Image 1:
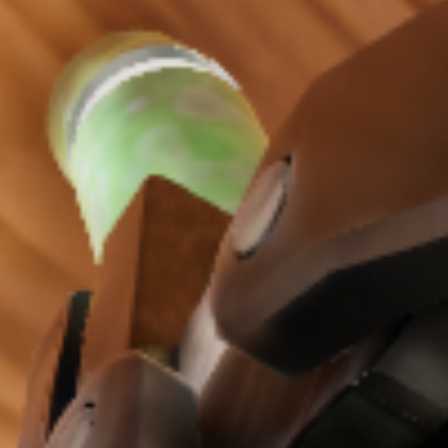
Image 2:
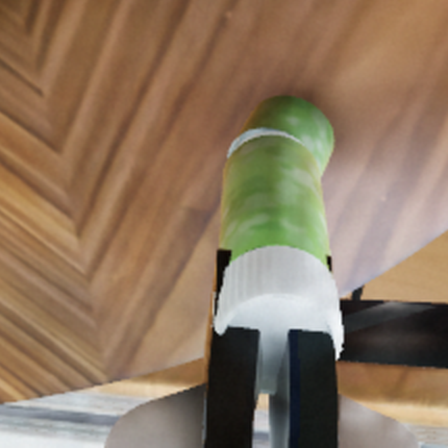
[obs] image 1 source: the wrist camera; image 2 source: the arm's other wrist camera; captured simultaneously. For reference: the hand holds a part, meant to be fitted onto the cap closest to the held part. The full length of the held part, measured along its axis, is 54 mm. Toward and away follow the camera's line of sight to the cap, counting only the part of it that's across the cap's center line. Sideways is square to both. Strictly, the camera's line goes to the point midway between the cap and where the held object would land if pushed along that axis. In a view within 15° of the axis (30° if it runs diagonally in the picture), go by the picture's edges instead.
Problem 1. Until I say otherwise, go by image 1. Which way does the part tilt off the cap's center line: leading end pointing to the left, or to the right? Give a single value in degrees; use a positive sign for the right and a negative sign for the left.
0.2
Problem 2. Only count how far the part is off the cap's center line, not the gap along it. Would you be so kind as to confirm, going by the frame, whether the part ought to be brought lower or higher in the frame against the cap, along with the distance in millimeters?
Lower, 0.7 mm
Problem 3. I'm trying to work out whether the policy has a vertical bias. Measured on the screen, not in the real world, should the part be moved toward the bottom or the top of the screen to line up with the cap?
Bottom
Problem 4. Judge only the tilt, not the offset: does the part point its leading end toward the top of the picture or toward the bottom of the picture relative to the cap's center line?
up
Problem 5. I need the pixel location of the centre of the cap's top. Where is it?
(152, 131)
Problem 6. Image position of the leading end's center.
(157, 130)
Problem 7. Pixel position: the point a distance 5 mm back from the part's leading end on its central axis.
(167, 156)
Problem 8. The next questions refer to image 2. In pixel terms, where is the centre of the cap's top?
(279, 155)
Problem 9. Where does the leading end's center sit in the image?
(271, 167)
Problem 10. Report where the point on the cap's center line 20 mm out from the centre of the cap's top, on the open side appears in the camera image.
(247, 215)
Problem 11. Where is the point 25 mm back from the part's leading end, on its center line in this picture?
(272, 236)
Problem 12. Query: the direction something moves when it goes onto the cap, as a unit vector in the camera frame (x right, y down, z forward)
[0.24, -0.50, 0.83]
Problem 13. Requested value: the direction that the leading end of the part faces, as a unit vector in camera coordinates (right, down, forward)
[-0.06, -0.42, 0.90]
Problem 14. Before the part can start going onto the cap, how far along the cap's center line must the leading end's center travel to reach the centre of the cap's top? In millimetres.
3.6 mm
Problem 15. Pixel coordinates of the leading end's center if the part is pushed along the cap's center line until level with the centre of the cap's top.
(276, 156)
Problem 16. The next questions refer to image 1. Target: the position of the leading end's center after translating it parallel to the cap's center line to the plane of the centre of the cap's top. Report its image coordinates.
(149, 124)
